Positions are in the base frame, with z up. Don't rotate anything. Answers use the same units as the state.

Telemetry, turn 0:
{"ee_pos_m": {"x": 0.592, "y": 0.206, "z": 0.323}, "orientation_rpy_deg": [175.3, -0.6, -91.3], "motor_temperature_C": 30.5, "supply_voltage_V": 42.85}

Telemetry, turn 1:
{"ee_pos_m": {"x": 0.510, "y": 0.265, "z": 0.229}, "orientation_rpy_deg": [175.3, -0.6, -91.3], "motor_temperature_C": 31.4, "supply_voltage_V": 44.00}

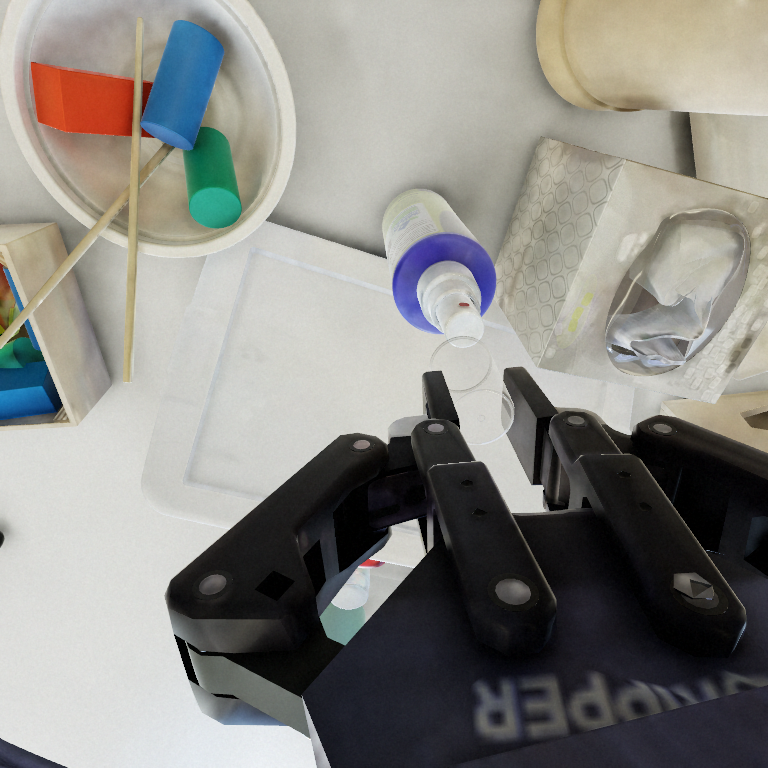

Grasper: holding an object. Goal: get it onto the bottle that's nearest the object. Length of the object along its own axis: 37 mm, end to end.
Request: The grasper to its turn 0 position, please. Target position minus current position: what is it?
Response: {"x": 0.082, "y": -0.059, "z": 0.094}
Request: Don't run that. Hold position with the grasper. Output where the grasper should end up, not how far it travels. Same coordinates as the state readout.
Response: {"x": 0.510, "y": 0.265, "z": 0.229}
